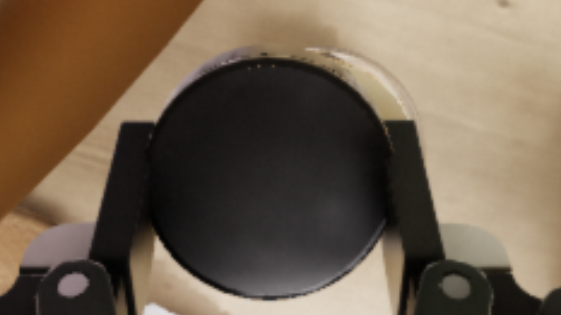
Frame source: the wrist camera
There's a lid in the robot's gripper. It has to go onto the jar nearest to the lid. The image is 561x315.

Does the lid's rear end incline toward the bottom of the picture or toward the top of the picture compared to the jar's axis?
Down

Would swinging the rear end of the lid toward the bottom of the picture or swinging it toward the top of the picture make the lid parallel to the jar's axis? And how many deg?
Up, 11°

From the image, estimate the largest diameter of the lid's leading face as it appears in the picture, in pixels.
240 px

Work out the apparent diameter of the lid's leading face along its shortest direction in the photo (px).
229 px

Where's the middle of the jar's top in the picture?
[324, 153]

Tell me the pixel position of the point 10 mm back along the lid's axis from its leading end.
[269, 177]

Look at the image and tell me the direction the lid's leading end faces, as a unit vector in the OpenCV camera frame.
[-0.01, -0.15, 0.99]

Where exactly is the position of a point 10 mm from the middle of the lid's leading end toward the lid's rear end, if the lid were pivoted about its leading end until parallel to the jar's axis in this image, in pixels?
[270, 168]

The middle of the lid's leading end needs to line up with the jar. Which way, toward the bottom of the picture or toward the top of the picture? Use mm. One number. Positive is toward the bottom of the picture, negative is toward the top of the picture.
-0.1

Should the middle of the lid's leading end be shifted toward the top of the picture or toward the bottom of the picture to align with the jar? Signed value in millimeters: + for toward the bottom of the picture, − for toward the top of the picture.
-0.1

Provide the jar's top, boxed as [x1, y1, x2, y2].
[222, 51, 426, 256]

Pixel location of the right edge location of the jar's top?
[426, 153]

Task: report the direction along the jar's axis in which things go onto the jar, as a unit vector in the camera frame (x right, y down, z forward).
[-0.03, 0.03, 1.00]

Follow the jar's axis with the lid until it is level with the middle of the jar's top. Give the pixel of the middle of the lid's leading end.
[270, 154]

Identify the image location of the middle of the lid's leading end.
[270, 161]

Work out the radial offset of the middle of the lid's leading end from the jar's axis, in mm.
12.3 mm
